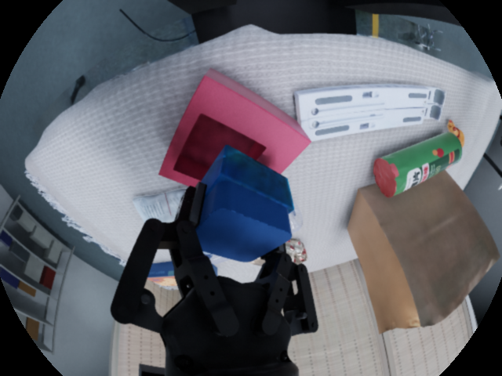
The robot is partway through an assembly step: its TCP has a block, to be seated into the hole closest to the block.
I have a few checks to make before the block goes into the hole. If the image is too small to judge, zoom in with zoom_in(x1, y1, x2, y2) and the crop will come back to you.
zoom_in(170, 100, 360, 290)
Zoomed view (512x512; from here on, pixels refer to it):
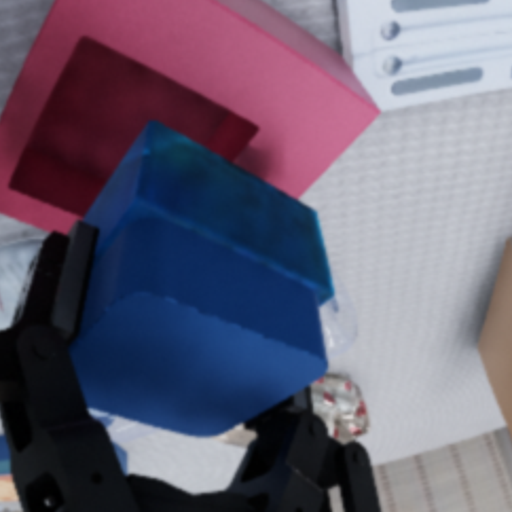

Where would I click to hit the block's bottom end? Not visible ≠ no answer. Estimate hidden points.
[185, 230]

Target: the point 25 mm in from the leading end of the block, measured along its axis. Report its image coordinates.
[183, 287]

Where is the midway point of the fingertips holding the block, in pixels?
[178, 288]

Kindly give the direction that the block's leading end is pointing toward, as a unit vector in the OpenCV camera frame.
[-0.01, -0.71, 0.71]

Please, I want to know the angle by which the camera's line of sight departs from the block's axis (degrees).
44

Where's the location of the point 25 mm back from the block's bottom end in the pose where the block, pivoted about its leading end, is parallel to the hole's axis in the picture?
[190, 287]

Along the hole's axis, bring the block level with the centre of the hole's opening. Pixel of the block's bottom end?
[182, 191]

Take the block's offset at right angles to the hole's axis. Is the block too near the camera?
No

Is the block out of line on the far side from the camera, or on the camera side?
On the far side from the camera, 16 mm.

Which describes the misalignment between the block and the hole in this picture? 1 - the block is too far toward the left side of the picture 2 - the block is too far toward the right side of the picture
2

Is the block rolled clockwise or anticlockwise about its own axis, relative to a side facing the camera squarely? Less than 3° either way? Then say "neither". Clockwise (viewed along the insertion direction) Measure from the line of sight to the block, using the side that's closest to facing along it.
clockwise

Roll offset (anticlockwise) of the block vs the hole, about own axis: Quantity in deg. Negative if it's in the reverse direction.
0

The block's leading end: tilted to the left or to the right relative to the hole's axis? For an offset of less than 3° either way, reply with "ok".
right

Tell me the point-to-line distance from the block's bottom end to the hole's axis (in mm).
26
